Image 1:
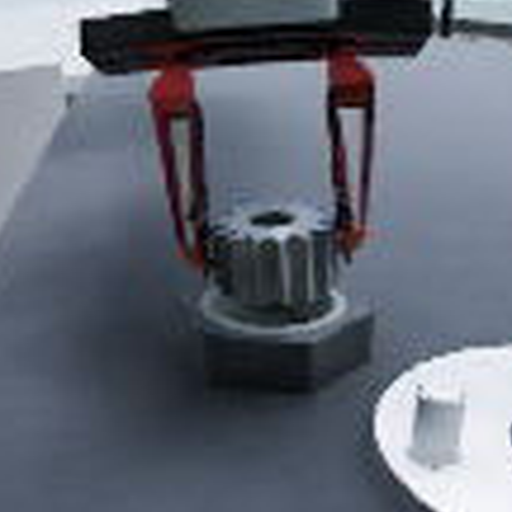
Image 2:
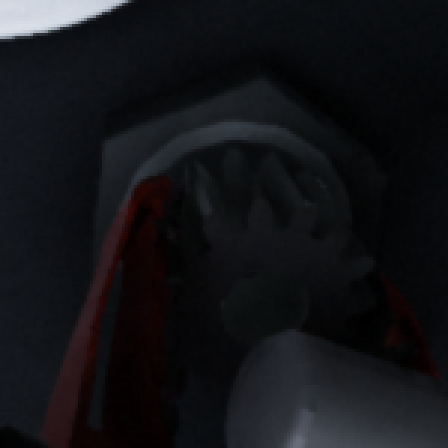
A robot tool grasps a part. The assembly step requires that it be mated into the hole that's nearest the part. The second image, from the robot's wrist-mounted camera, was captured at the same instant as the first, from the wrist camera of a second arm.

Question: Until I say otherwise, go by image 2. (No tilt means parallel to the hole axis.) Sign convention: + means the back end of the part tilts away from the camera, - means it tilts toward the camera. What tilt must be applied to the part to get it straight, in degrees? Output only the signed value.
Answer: -2.7

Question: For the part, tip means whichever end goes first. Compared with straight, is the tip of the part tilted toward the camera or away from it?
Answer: The tip is tilted 2.7° toward the camera.

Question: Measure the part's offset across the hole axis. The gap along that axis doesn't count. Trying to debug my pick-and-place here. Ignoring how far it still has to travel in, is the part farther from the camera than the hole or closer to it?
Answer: Closer

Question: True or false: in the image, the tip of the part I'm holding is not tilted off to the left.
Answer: False
